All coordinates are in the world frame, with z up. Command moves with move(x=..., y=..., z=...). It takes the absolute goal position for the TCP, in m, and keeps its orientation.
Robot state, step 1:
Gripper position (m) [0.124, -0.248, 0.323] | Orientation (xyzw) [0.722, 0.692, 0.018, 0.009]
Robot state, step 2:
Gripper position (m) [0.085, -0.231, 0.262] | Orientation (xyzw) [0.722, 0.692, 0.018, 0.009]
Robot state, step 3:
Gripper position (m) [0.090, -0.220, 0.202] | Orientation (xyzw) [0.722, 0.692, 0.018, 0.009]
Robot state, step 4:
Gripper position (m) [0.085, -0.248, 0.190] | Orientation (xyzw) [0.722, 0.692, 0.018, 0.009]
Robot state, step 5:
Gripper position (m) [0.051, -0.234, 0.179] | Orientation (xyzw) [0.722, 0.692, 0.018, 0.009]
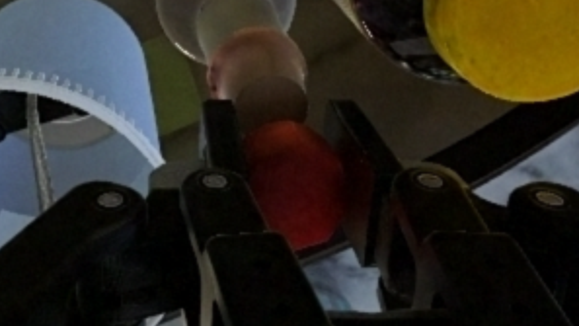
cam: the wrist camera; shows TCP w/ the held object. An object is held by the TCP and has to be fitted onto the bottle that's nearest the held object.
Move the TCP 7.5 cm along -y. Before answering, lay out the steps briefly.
Now at [0.051, -0.234, 0.179]
Move by [0.000, -0.075, 0.000]
x: 0.051 + 0.000 = 0.051
y: -0.234 - 0.075 = -0.309
z: 0.179 + 0.000 = 0.179
=> move(x=0.051, y=-0.309, z=0.179)
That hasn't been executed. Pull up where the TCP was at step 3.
[0.090, -0.220, 0.202]
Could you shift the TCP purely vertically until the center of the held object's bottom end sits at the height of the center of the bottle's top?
move(x=0.051, y=-0.234, z=0.169)
